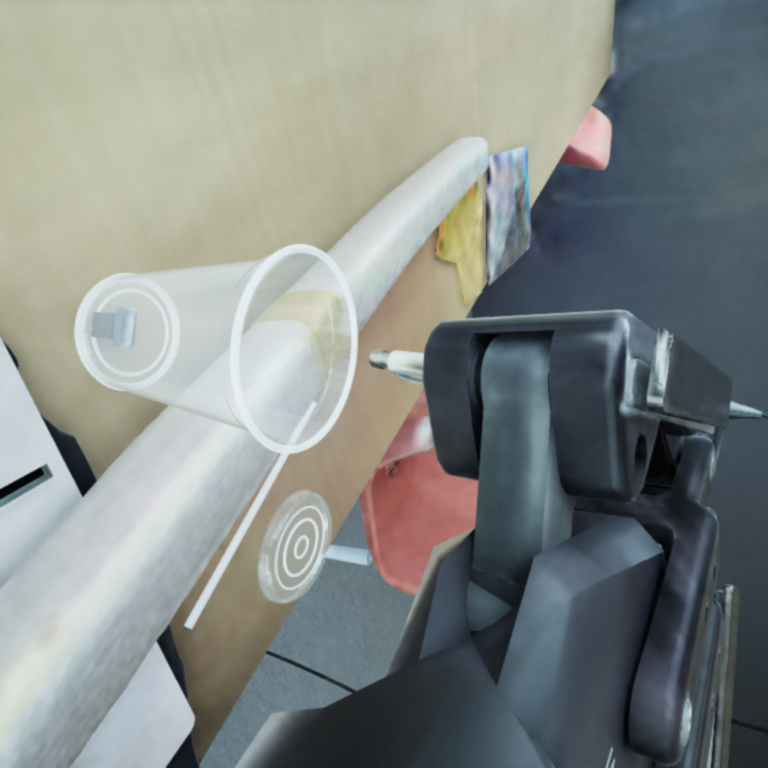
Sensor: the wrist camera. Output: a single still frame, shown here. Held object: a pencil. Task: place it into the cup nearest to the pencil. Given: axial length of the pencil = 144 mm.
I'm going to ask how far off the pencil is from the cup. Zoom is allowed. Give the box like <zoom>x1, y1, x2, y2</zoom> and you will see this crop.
<zoom>110, 170, 450, 510</zoom>
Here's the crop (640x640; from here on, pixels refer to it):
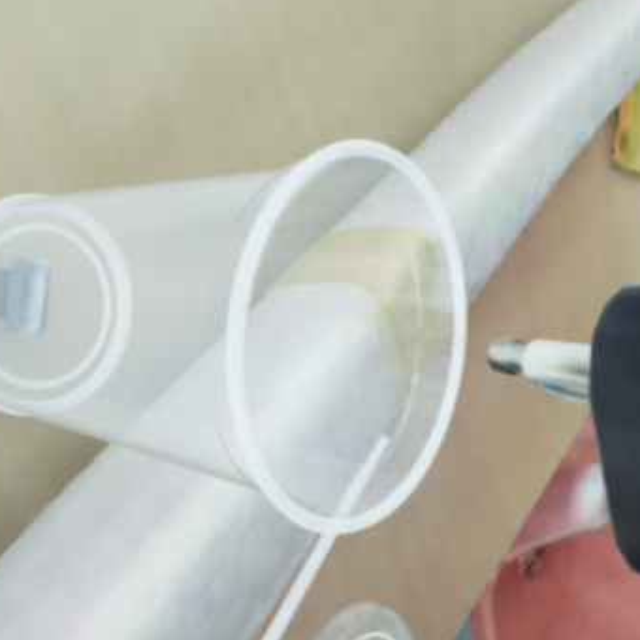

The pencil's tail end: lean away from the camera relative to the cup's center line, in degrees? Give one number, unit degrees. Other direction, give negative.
-16

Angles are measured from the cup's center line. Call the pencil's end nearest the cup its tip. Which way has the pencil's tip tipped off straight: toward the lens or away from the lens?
Away from the lens, by 16°.

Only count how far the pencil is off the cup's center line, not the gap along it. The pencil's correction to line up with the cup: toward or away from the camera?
Toward
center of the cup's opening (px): (372, 341)
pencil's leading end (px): (497, 354)
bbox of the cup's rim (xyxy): [248, 156, 462, 519]
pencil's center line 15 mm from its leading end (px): (546, 361)
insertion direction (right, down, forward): [-0.89, -0.11, 0.44]

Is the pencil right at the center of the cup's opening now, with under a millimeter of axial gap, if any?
no
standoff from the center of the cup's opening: 30.2 mm
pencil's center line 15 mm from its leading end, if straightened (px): (556, 361)
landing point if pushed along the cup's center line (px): (389, 343)
